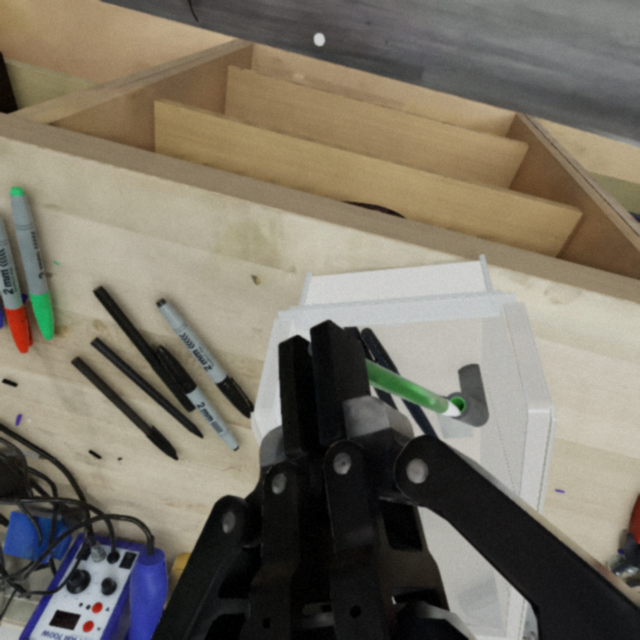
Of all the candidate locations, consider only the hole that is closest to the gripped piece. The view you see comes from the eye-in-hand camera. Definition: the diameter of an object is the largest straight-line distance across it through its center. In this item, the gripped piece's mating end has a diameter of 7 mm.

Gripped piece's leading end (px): (459, 413)
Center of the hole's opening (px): (456, 405)
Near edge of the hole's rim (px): (463, 408)
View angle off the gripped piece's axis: 18.4°
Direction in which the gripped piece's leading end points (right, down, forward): [0.55, 0.30, 0.78]
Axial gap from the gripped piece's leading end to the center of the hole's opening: 16.6 mm
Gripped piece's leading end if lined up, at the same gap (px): (447, 400)
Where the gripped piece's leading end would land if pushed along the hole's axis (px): (468, 417)
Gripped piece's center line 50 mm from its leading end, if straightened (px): (425, 399)
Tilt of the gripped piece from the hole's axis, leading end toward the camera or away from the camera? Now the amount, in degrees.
Away, 1.4°
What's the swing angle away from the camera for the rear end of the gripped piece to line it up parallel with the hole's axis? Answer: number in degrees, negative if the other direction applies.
1.4
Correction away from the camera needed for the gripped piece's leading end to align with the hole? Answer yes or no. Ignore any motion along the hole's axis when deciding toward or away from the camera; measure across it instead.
Yes
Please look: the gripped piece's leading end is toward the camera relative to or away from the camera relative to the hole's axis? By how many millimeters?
Toward, 9.6 mm
